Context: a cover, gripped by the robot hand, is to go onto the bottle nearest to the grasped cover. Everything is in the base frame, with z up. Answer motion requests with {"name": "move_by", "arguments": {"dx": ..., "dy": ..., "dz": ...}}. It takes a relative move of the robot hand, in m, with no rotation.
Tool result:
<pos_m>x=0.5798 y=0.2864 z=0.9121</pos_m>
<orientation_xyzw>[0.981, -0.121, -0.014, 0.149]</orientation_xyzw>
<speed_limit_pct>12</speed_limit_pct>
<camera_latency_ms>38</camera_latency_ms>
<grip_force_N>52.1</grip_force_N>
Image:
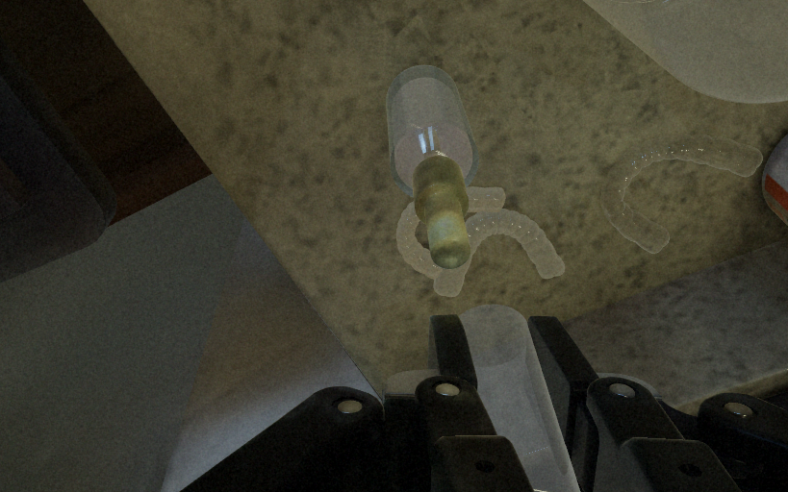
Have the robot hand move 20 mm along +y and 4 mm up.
{"name": "move_by", "arguments": {"dx": 0.0000, "dy": 0.0200, "dz": 0.0040}}
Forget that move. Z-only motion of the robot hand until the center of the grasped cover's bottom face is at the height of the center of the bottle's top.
{"name": "move_by", "arguments": {"dx": 0.0000, "dy": 0.0000, "dz": -0.0314}}
